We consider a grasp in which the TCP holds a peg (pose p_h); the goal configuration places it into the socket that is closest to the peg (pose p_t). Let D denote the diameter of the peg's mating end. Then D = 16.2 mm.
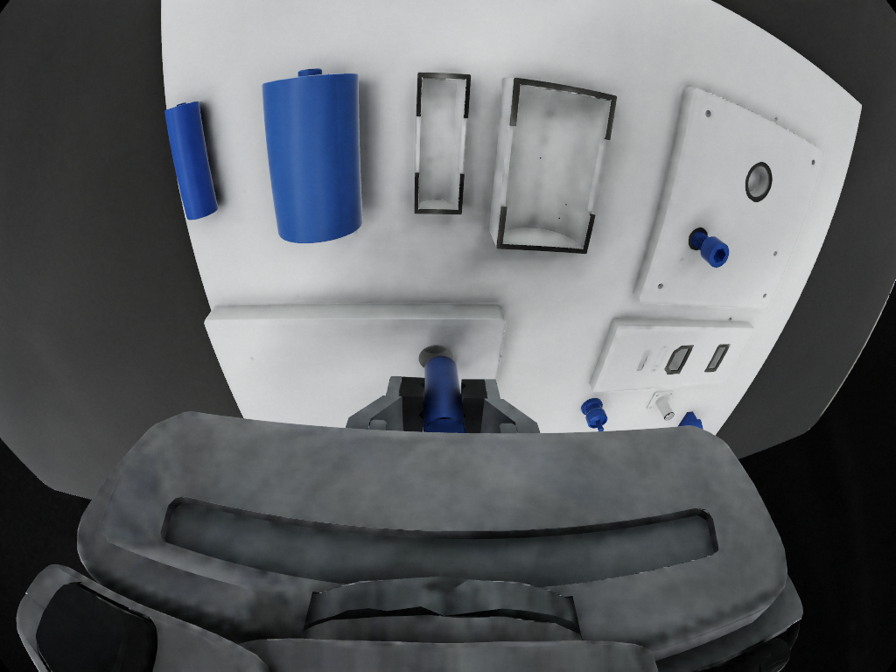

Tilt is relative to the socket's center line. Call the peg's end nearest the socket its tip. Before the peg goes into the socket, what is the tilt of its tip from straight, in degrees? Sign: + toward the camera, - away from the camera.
-13°

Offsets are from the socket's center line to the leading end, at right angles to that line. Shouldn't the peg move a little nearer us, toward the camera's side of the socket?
Yes

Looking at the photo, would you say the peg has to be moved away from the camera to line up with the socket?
No

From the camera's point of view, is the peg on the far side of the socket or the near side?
The far side

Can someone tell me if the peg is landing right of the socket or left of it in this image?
It's landing right of it.

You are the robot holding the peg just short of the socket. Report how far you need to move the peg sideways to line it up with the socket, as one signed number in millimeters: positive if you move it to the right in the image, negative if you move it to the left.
-2.0 mm
